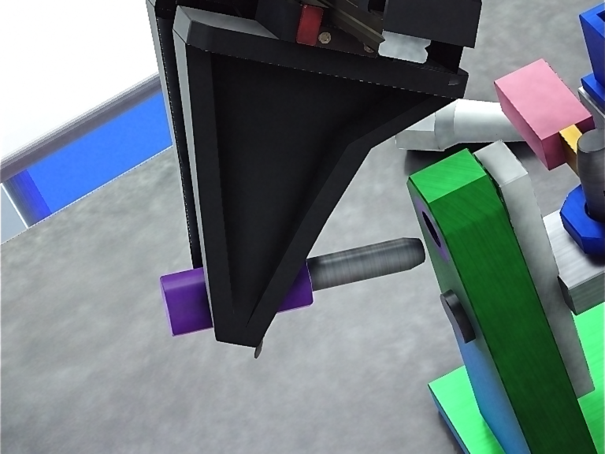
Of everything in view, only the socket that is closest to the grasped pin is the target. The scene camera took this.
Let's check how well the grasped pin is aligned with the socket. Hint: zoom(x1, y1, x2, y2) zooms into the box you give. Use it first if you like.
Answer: zoom(320, 160, 510, 350)
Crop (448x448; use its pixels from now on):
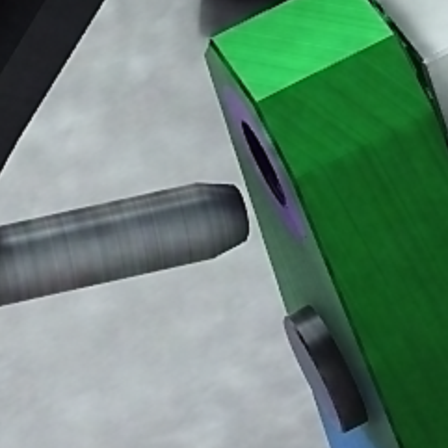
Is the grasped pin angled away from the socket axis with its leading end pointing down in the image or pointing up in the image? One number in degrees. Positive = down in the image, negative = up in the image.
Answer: 15
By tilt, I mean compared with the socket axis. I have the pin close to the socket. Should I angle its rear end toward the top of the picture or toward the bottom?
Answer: Bottom
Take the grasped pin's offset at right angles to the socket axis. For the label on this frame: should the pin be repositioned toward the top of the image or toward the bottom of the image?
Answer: Top
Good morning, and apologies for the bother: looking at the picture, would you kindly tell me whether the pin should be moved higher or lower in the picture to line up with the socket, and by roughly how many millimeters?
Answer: Higher, by 3.3 mm
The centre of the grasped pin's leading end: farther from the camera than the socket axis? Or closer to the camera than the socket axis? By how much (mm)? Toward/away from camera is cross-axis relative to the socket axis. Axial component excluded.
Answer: farther, 1.3 mm
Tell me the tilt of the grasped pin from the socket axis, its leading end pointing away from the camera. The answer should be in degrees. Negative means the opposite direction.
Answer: 6
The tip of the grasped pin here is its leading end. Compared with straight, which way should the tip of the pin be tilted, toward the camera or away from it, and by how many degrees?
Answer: Toward the camera, 6°
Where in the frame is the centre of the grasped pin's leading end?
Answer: [241, 212]
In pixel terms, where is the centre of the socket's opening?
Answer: [265, 163]
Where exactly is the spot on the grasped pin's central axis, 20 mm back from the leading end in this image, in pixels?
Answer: [52, 254]
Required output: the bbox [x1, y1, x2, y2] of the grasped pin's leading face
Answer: [231, 180, 251, 244]
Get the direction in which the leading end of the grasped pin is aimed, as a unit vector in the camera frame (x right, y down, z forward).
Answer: [0.97, -0.21, 0.14]
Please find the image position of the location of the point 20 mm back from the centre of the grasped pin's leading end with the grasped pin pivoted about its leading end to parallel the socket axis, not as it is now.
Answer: [68, 302]
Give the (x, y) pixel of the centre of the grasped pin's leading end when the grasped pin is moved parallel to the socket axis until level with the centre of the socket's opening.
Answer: [278, 193]
